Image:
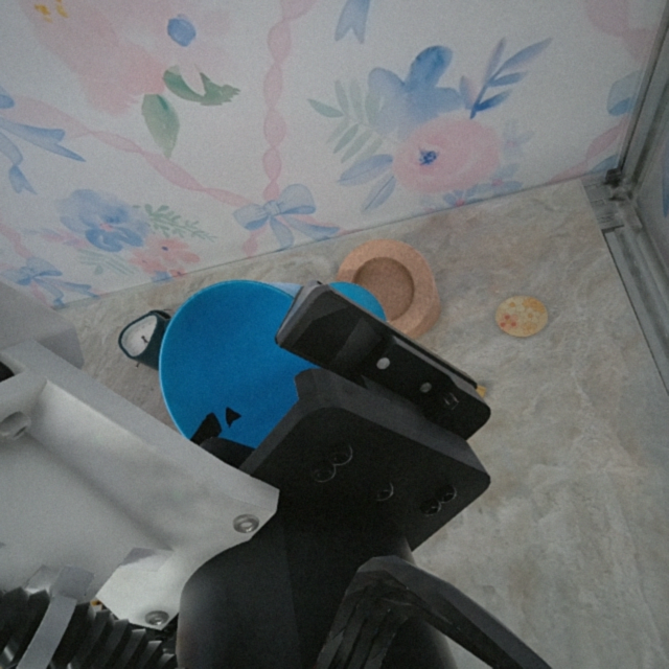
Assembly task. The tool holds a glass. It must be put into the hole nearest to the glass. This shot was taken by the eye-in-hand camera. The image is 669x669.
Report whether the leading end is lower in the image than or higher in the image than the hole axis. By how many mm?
17.4 mm lower
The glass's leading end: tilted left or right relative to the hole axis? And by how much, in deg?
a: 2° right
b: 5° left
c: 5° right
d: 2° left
b
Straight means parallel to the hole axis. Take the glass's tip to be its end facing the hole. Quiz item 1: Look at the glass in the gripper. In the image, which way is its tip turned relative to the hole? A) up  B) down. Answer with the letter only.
B
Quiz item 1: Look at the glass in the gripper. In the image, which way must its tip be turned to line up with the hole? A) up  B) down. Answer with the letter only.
A
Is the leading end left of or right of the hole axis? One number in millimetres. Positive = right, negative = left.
5.2
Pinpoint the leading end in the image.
(341, 327)
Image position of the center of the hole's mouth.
(381, 290)
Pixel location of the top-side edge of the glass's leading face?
(342, 281)
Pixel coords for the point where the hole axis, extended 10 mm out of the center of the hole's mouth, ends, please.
(379, 290)
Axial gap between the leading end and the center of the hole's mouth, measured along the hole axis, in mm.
Unclear when looking along the axis: probably 128 to 176 mm. A look from the side would settle it.
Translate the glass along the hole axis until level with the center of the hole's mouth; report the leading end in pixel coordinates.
(385, 304)
